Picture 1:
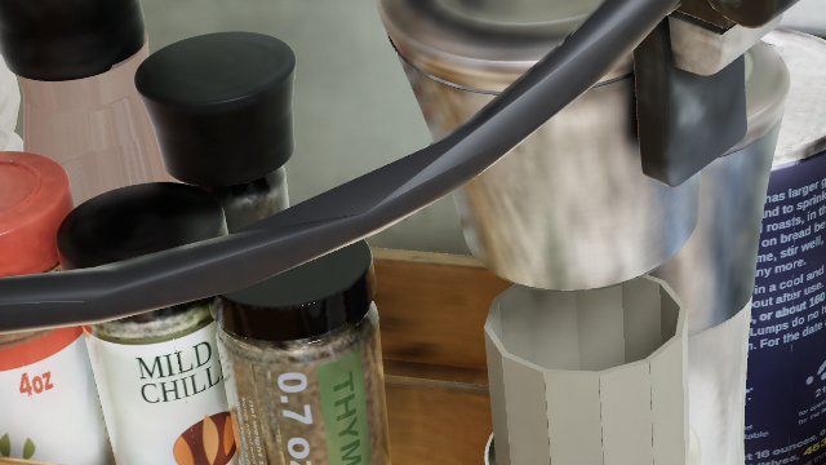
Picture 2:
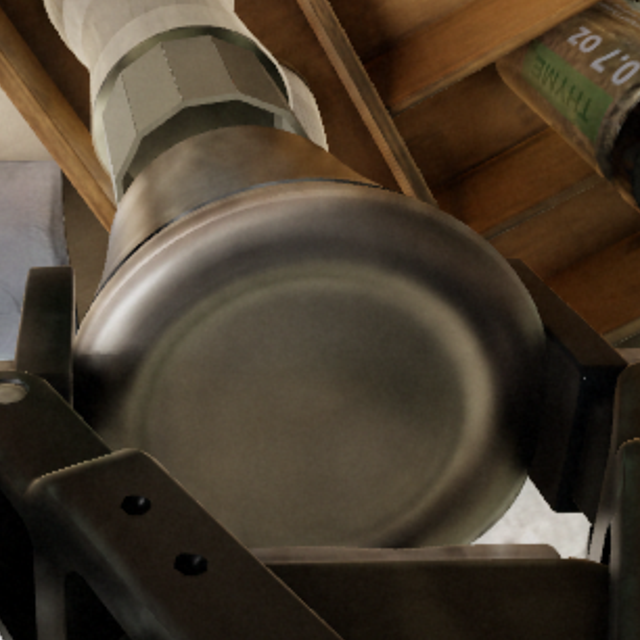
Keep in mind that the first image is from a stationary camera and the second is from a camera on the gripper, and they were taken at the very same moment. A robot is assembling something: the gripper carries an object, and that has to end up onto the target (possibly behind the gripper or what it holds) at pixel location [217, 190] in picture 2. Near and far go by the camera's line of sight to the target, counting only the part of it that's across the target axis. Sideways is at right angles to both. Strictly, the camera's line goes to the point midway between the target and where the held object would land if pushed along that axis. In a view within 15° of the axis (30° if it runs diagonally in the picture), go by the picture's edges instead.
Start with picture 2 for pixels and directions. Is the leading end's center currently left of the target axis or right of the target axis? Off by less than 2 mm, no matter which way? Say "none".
none
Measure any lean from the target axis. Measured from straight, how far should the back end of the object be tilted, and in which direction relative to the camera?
8°, away from the camera
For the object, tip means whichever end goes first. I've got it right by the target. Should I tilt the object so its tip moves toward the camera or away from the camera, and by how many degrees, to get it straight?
Tip toward the camera, 8°
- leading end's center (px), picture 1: [580, 216]
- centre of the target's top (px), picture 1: [585, 317]
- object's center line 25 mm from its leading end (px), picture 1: [567, 116]
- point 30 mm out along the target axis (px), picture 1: [578, 194]
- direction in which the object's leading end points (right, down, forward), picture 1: [0.16, 0.78, 0.61]
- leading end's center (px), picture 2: [238, 249]
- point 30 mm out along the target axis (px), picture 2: [246, 263]
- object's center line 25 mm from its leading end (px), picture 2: [261, 306]
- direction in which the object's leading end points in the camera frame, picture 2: [0.00, -0.37, 0.93]
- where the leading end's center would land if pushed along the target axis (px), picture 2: [215, 189]
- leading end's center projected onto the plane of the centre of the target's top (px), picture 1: [586, 317]
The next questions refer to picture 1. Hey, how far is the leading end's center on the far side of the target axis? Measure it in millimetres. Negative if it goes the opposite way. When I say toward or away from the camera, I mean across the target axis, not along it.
-0.4
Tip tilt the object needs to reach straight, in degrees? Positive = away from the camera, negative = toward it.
-7°
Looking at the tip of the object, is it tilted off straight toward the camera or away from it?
Away
